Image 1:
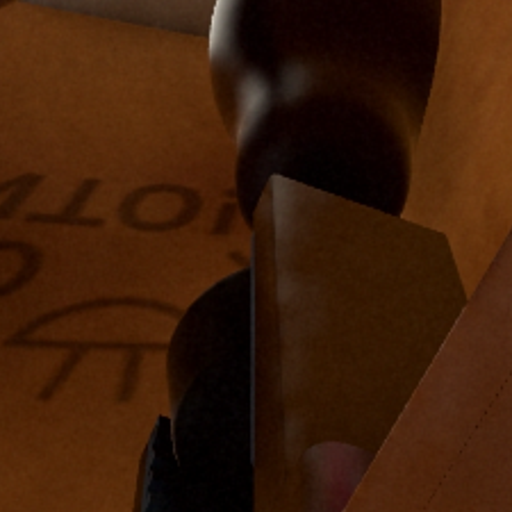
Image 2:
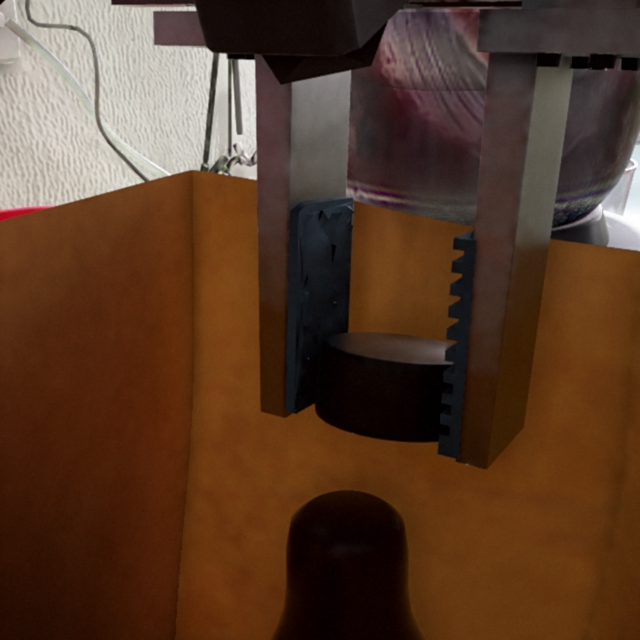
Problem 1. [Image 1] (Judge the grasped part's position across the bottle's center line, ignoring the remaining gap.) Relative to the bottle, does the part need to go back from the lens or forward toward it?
Forward toward the lens, 9.8 mm.
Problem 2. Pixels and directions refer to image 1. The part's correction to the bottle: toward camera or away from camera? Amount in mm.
Toward camera, 9.8 mm.
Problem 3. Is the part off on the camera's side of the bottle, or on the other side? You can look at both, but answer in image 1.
the other side
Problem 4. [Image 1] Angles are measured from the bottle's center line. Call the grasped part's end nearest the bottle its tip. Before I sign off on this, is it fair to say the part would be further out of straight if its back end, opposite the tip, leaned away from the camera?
Yes
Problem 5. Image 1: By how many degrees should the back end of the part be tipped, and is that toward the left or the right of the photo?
12.9°, toward the left.
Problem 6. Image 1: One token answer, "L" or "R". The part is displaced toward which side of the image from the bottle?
L
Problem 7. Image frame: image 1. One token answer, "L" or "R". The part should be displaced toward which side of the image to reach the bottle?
R
